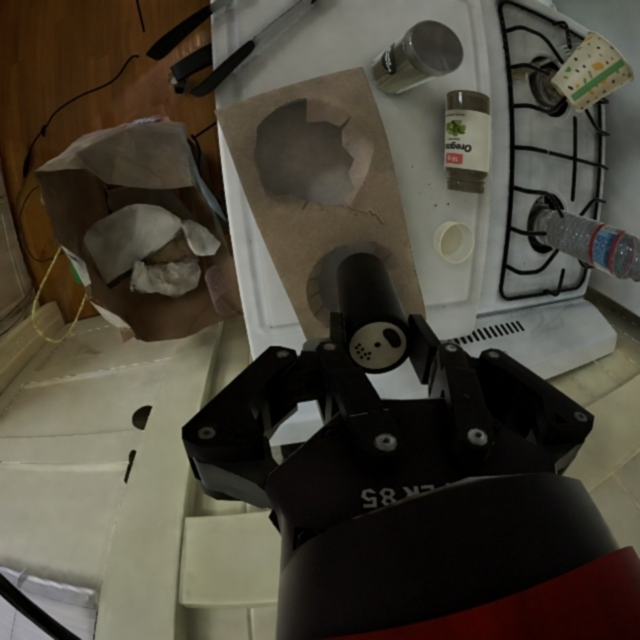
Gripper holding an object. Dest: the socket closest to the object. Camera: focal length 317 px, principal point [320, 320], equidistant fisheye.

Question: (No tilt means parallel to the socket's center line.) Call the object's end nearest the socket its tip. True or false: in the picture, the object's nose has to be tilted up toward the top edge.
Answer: False
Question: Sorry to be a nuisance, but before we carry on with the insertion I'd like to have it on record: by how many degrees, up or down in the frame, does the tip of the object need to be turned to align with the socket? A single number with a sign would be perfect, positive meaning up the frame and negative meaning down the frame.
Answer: -3°
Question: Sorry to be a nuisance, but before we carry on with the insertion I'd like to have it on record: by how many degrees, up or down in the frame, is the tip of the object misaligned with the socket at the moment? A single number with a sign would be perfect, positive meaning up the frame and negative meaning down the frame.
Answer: +3°
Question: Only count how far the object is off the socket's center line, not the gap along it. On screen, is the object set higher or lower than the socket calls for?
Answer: higher
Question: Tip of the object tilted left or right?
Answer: Right
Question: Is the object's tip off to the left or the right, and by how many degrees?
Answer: The right, 10°
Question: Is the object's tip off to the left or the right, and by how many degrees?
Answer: The right, 10°
